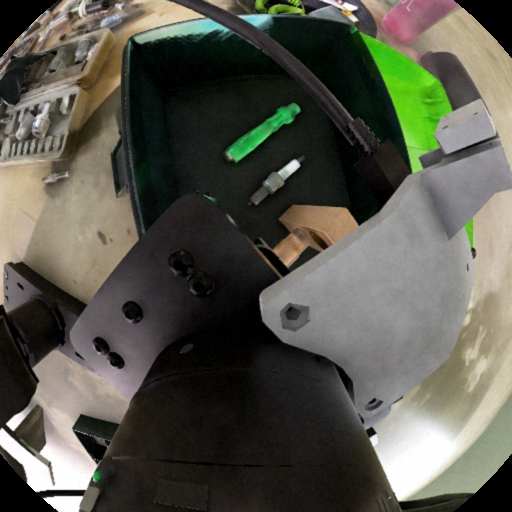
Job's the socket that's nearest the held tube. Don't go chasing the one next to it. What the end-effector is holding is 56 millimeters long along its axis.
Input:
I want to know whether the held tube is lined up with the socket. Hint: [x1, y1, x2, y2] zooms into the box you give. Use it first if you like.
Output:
[260, 180, 360, 280]
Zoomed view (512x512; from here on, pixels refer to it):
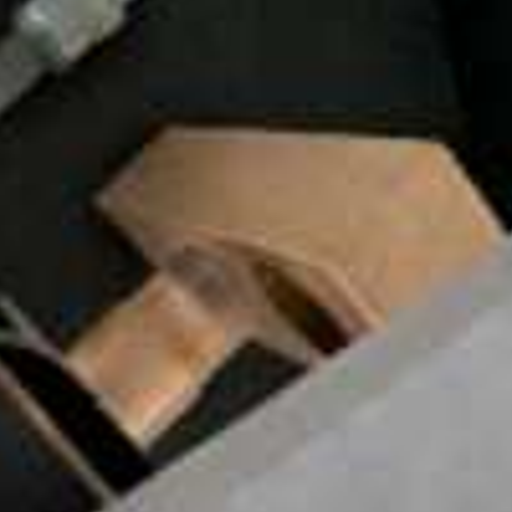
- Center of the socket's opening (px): (312, 323)
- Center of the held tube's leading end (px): (224, 282)
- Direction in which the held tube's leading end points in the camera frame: [0.71, -0.70, -0.03]
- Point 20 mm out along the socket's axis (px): (208, 428)
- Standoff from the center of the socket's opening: 5.4 mm
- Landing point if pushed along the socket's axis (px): (252, 253)
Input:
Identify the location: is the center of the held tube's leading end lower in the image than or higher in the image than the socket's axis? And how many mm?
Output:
Higher, 12.0 mm
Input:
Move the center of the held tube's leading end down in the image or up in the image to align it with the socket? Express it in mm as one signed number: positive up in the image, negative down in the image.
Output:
-12.0
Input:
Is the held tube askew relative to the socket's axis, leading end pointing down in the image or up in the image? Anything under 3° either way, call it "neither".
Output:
neither
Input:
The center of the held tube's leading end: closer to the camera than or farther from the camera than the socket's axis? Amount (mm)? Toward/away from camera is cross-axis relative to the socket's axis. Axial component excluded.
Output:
Can't tell exactly from this view: probably between 11.0 mm closer and 3.0 mm farther. I'd look again from closer, or from another side.
